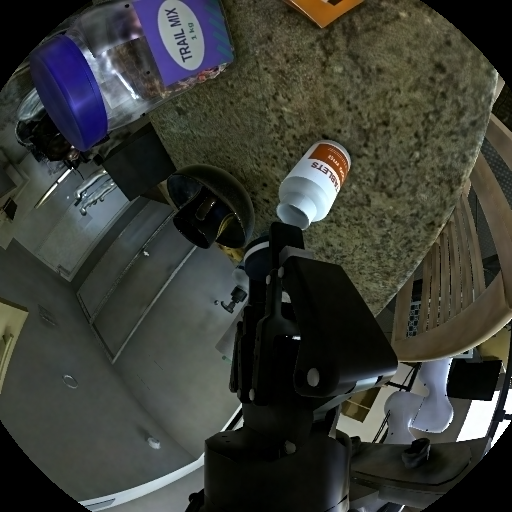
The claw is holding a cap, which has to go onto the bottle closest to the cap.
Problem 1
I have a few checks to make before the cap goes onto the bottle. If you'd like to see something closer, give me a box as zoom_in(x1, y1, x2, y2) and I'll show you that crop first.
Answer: zoom_in(210, 170, 330, 290)
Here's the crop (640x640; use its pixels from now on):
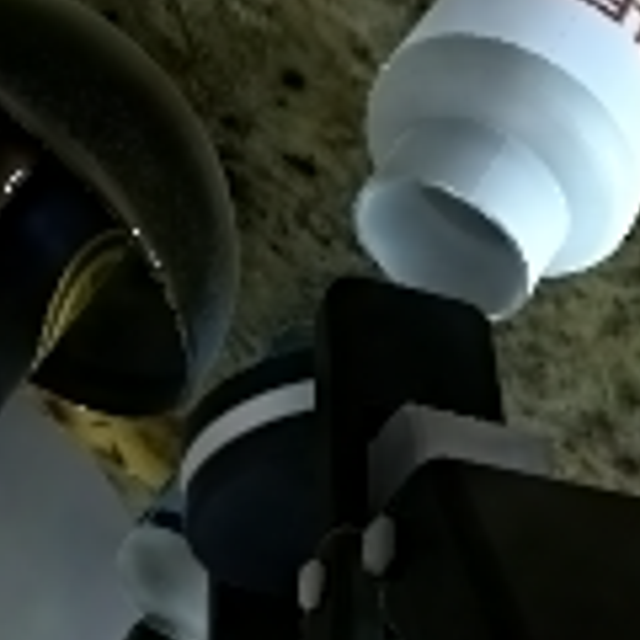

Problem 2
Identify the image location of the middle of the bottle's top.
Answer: x=439, y=251

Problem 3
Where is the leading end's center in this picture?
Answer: x=322, y=437

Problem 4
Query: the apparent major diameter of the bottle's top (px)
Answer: 198 px

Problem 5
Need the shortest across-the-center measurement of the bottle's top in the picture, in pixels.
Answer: 115 px

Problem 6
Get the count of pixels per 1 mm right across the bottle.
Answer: 6.3

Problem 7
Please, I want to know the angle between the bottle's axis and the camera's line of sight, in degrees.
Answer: 54°

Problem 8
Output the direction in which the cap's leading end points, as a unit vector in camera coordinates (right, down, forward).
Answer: [-0.10, -0.82, 0.57]

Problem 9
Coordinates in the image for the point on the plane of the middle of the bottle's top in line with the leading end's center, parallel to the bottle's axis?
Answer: x=456, y=231

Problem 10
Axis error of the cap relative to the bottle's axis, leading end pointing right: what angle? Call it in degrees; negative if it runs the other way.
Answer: -34

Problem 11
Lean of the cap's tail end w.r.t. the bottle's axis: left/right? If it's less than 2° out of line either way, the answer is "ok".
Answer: right

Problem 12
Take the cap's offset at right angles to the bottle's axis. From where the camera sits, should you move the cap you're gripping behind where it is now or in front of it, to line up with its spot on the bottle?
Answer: Behind

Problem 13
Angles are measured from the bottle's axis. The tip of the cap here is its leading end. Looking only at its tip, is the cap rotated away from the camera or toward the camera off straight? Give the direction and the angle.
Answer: Away from the camera, 19°

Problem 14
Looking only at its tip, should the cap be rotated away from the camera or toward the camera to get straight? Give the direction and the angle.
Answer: Toward the camera, 19°
